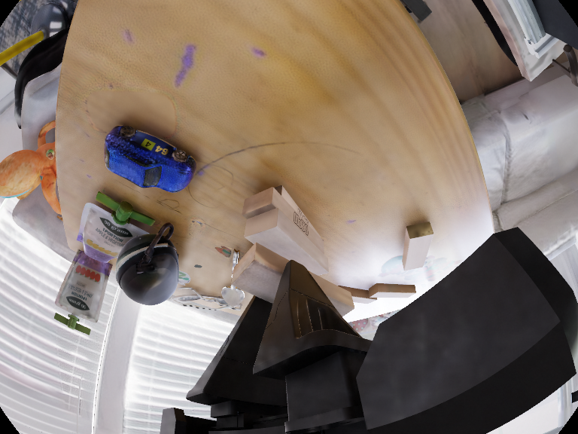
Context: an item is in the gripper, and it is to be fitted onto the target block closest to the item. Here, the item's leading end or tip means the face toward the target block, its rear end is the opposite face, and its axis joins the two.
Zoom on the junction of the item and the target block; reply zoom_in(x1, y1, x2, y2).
zoom_in(200, 140, 360, 300)
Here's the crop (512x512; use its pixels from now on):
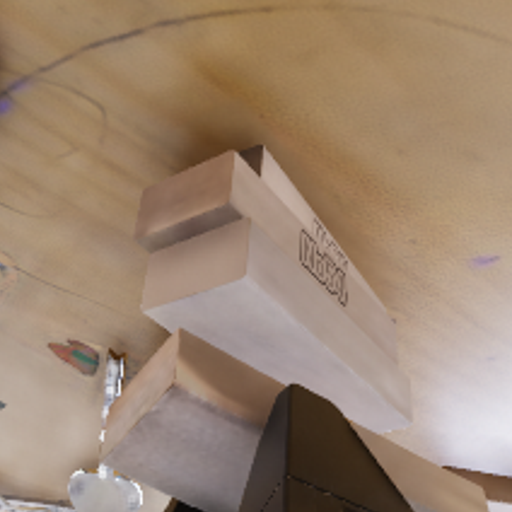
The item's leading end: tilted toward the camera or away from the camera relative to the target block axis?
Away
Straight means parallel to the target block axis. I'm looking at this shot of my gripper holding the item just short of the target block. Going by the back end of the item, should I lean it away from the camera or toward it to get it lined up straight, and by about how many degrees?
Away from the camera, 20°
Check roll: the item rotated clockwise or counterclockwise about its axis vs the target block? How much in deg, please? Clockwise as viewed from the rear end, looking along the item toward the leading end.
20 degrees counterclockwise
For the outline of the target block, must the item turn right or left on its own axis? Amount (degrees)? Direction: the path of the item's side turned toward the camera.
20 degrees right
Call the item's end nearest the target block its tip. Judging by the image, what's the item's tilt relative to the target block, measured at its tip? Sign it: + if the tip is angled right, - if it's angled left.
-4°
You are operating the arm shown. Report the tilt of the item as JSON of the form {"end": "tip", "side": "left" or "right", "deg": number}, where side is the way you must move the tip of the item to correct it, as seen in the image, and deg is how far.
{"end": "tip", "side": "right", "deg": 4}
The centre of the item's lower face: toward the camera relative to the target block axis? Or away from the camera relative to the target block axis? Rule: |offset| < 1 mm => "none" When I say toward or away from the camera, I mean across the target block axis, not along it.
Toward
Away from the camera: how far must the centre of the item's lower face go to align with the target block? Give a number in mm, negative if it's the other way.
11.4
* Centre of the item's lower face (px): (309, 453)
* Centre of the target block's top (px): (293, 378)
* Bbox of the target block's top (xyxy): [136, 275, 415, 446]
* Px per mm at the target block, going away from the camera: 2.1
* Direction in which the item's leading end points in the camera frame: [-0.04, -0.54, 0.84]
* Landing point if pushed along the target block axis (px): (311, 353)
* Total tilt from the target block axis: 20 degrees
